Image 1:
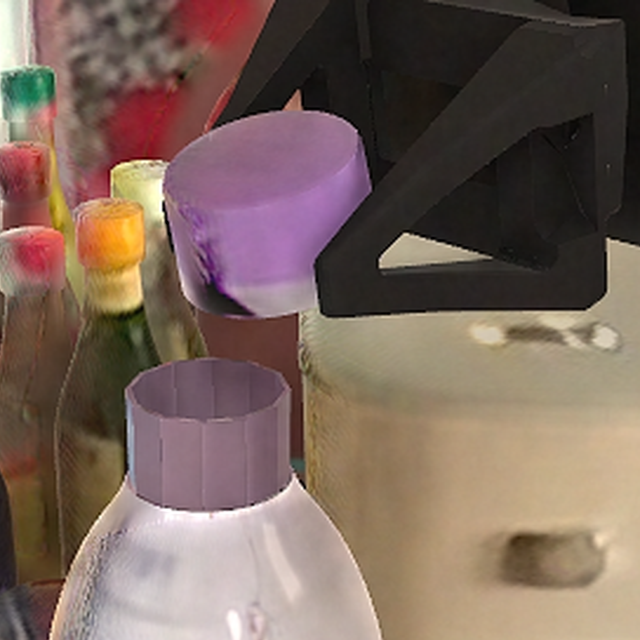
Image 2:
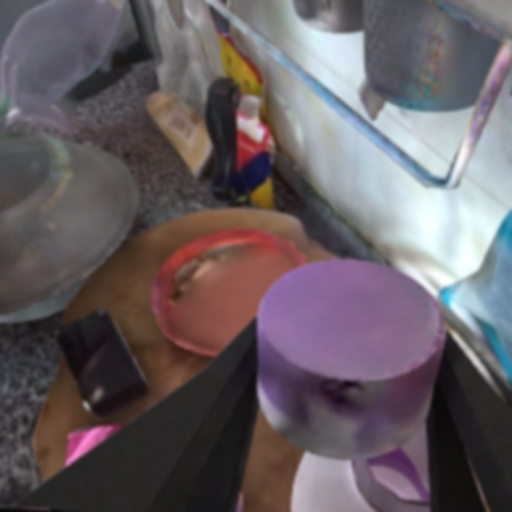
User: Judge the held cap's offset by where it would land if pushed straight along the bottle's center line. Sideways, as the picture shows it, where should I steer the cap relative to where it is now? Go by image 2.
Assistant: Further right
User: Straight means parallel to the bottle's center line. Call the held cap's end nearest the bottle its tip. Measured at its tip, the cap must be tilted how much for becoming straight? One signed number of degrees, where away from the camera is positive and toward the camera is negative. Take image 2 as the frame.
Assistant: +15°
